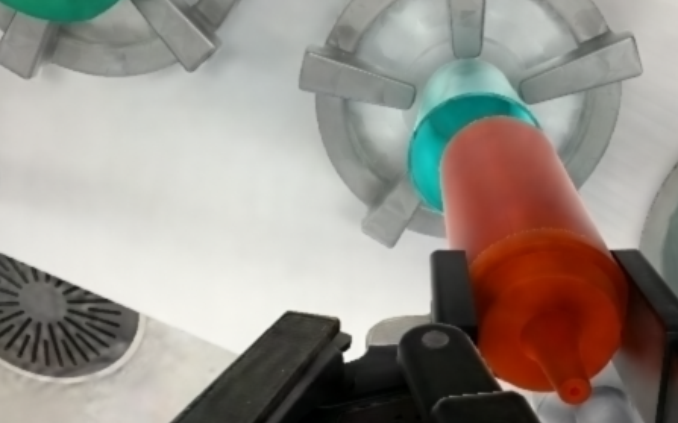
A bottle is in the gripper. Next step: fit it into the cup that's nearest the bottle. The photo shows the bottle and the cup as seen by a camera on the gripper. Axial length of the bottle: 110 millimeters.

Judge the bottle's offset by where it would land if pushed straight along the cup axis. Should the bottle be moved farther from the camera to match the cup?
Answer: Yes
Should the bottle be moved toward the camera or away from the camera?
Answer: away from the camera
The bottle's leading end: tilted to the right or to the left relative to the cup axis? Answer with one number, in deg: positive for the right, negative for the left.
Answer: +1
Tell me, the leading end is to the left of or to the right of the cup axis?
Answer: Right
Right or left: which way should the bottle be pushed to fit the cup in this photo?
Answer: It should be pushed to the left.
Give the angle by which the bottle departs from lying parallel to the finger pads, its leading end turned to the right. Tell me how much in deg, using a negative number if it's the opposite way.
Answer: +2
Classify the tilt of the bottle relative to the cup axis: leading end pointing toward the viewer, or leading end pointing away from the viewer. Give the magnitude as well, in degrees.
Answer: Toward, 2 degrees
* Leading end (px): (497, 169)
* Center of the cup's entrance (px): (477, 160)
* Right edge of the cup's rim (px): (543, 145)
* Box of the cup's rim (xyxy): [411, 96, 543, 219]
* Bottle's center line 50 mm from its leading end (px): (513, 250)
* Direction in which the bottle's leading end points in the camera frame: [0.06, -0.45, 0.89]
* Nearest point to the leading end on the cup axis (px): (484, 200)
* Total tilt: 2 degrees
